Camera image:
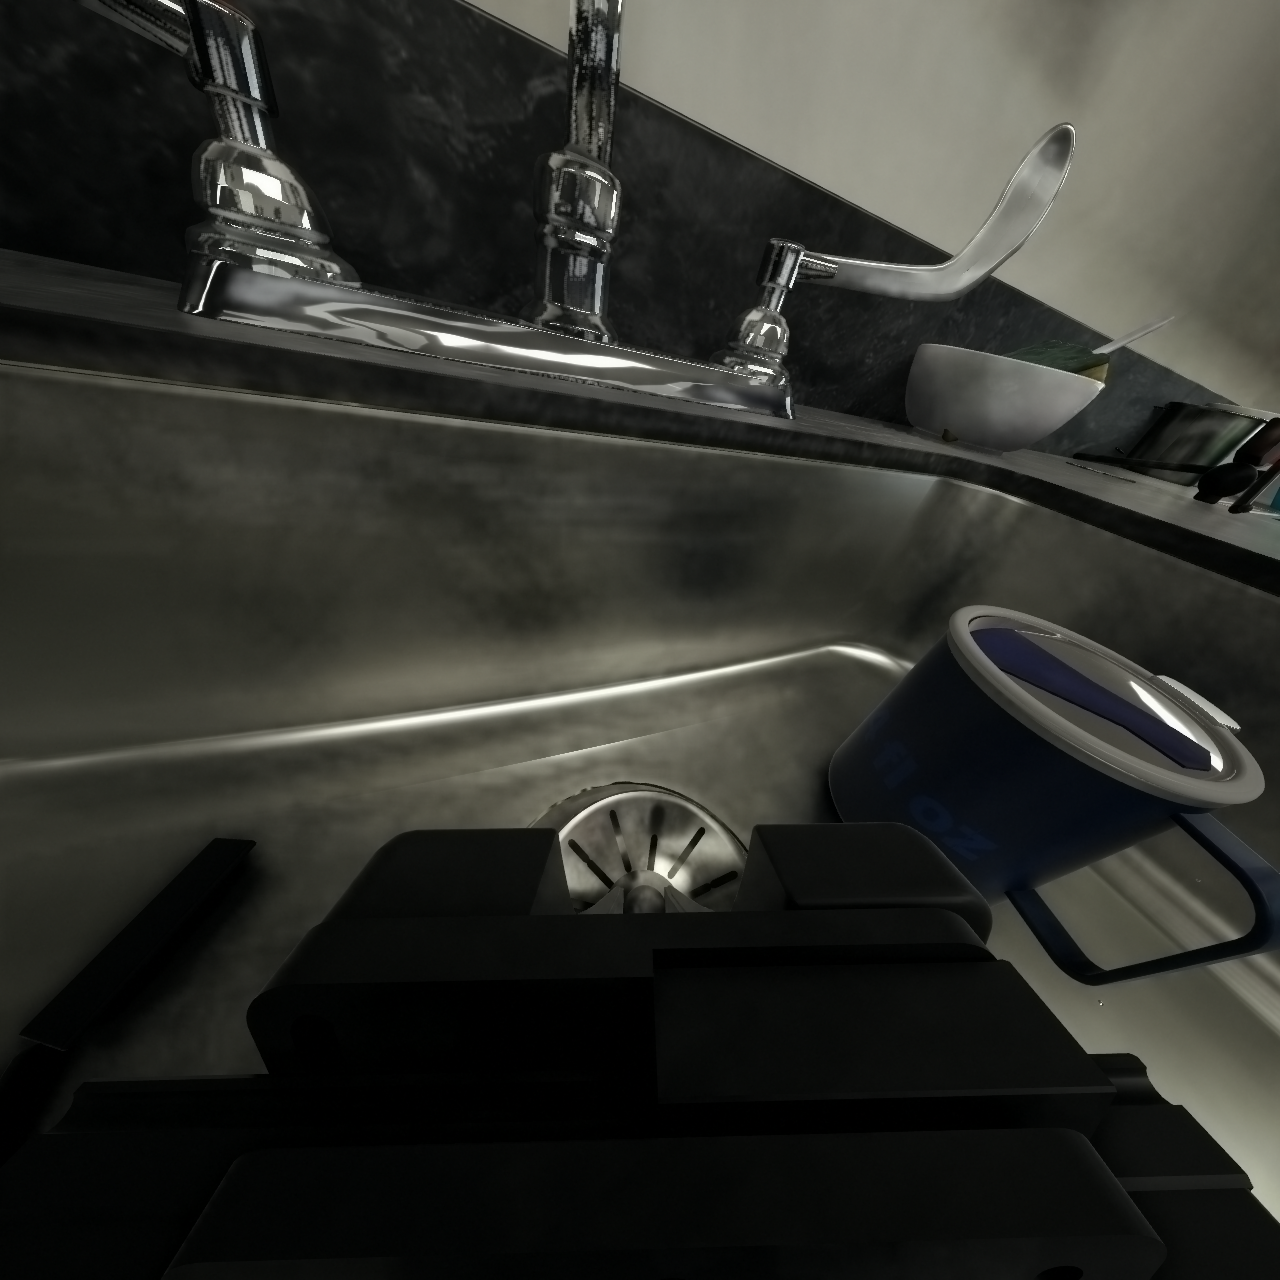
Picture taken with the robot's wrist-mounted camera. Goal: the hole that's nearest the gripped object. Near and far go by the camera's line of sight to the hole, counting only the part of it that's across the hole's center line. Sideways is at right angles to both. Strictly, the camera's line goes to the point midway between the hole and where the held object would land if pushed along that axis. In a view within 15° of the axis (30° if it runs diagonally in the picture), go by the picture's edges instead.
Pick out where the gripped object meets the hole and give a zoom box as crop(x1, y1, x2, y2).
crop(300, 570, 1010, 1280)
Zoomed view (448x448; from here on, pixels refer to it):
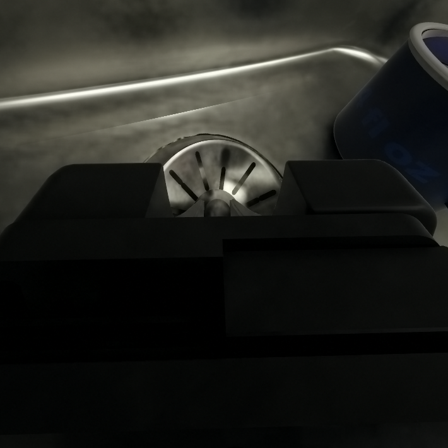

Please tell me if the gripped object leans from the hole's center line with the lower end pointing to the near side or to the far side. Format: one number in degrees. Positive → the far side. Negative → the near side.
16

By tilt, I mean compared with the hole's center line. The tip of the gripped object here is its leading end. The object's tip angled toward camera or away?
away

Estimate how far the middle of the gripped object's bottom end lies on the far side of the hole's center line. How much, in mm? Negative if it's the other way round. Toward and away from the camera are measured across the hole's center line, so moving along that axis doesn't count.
-0.5

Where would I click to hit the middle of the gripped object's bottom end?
x=216, y=219

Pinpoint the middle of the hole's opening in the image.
x=214, y=221

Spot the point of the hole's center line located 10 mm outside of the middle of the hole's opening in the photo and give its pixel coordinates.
x=218, y=216

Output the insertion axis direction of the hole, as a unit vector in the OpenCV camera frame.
[-0.19, 0.76, 0.61]

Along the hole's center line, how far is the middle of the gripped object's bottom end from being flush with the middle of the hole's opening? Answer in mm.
6.0 mm

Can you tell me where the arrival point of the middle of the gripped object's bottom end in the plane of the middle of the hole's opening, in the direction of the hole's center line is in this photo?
x=214, y=222
